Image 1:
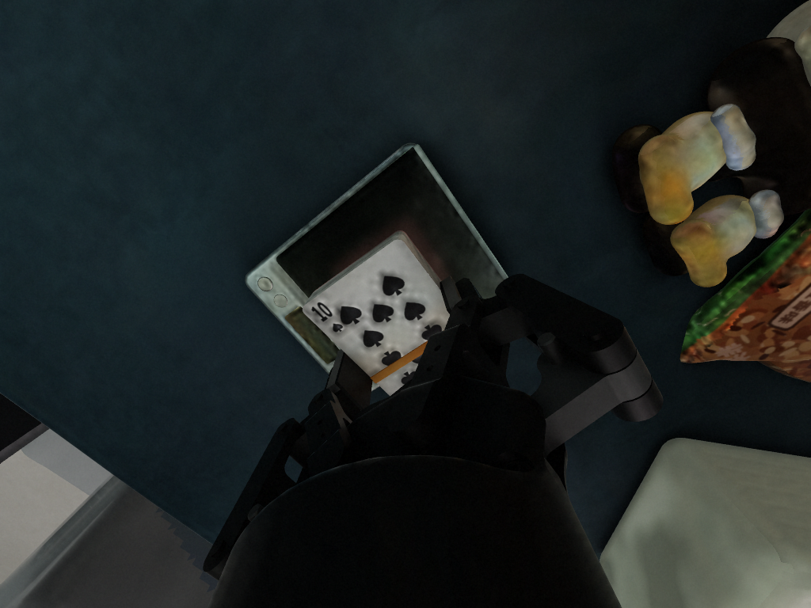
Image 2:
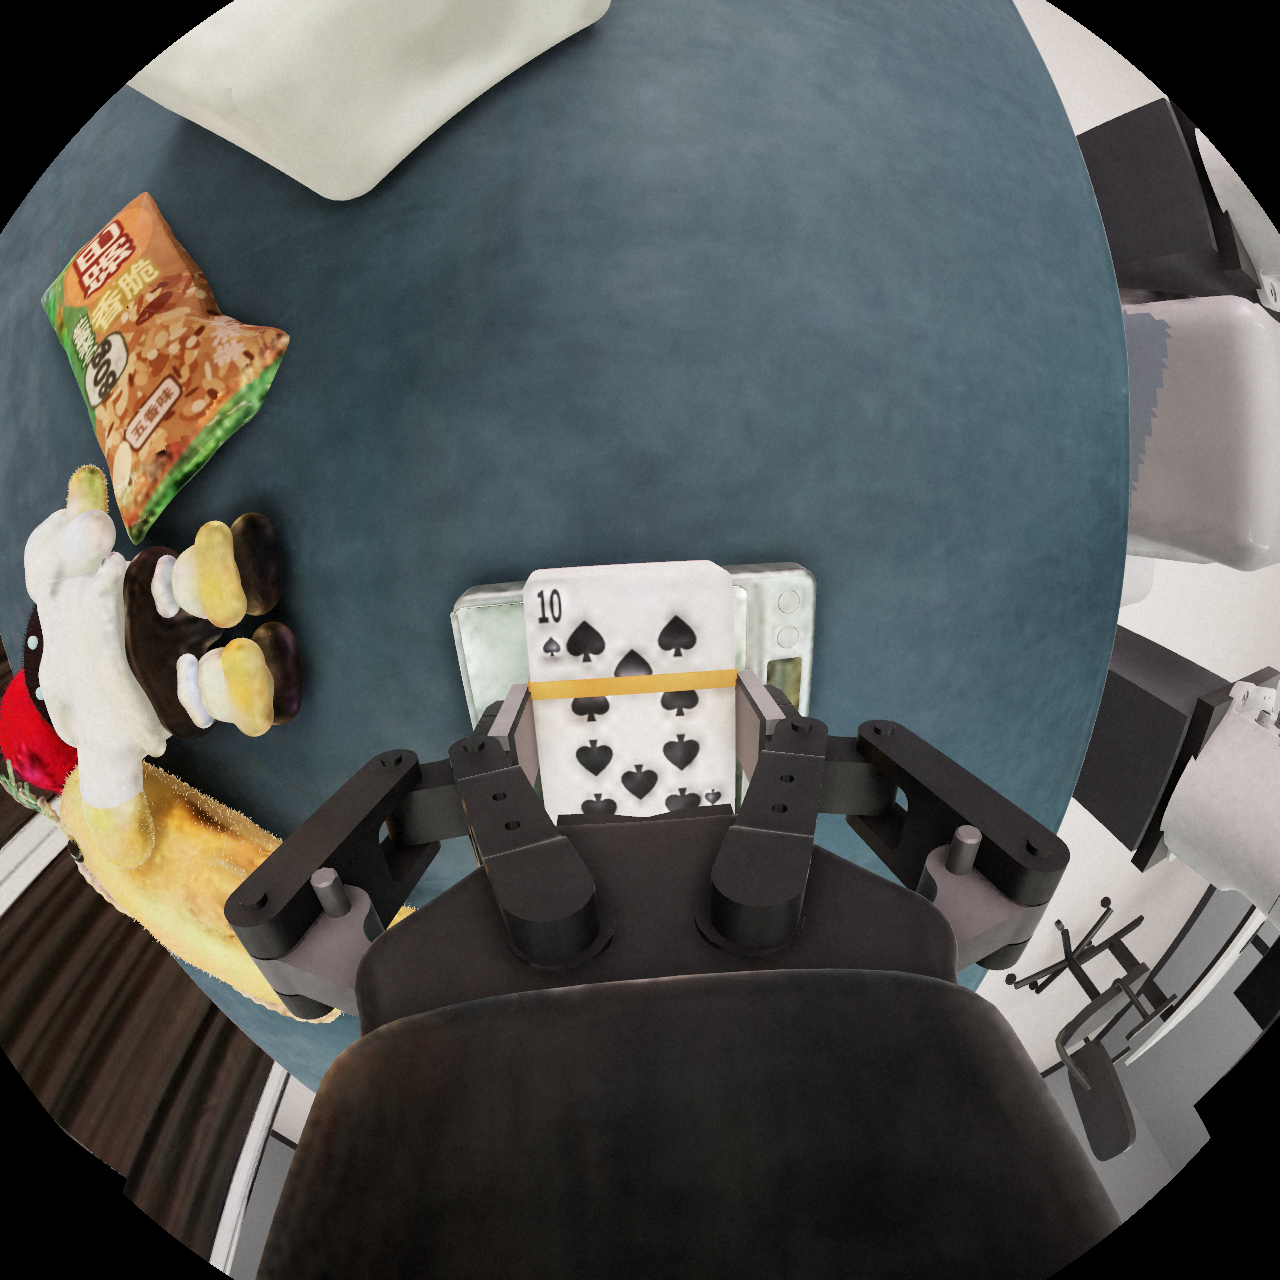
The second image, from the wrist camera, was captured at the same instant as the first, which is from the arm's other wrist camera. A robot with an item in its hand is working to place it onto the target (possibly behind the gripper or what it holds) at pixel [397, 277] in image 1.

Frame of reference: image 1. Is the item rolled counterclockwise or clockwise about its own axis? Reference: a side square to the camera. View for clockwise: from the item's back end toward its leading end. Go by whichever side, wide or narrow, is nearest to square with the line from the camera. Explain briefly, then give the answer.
Across its leading end, its midline runs from (361, 349) to (450, 290)
Square to the camera, that would run from (350, 330) to (458, 311)
So it's rolled about 27° counterclockwise
Answer: counterclockwise
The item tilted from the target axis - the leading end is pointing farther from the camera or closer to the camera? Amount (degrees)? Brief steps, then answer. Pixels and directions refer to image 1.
Leading end at (404, 320)
10 mm back along its center line: (406, 330)
If it were straight, that would be at (404, 328)
The difference has a component of 2.3 px farther from the camera
At about 1.78 px/mm, that's 2.3 / 1.78 = 1.3 mm
Its back end leans asin(1.3 / 10) = 7° that way, so its leading end points closer to the camera
Answer: 7° closer
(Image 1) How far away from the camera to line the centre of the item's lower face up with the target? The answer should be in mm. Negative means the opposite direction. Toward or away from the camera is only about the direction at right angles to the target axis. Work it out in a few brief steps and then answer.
Image 1: leading end at (404, 320), target at (397, 277)
Image 2: leading end at (630, 702), target at (610, 730)
Let g be the gap along the axis, d the offset away from image 1's camera, and s the offset to the right in image 1
s ≈ 7.2 mm
In image 1 it looks 22.2 mm out along the axis: 0.28 g + 0.96 d - 0.06 s = 22.2
In image 2 it looks -8.4 mm out along the axis: 0.5 g - 0.66 d - 0.56 s = -8.4
Solving: g = 16.2 mm, d = 18.9 mm
Answer: -18.9
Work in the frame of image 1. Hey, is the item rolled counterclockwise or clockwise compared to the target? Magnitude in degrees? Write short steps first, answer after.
Across its leading end, its midline runs from (361, 349) to (450, 290)
Matched to the target, that would run from (362, 349) to (450, 289)
So it's rolled about 1° clockwise
Answer: 1° clockwise
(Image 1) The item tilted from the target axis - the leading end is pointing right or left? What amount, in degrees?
8° left
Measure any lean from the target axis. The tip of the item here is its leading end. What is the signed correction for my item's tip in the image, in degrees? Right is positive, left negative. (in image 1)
8°
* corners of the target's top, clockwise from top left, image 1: (274, 259), (417, 144), (518, 294), (381, 381)
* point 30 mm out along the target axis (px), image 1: (393, 294)
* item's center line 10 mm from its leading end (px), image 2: (631, 712)
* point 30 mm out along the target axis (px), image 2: (611, 778)
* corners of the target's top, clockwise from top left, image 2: (451, 610), (747, 587), (740, 820), (501, 838)
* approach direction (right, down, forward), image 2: [-0.06, -0.34, 0.94]
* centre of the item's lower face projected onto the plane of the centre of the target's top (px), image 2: (628, 681)
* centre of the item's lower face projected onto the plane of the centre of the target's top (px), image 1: (405, 309)
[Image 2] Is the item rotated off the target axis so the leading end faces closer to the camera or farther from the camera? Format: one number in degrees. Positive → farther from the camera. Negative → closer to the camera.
11
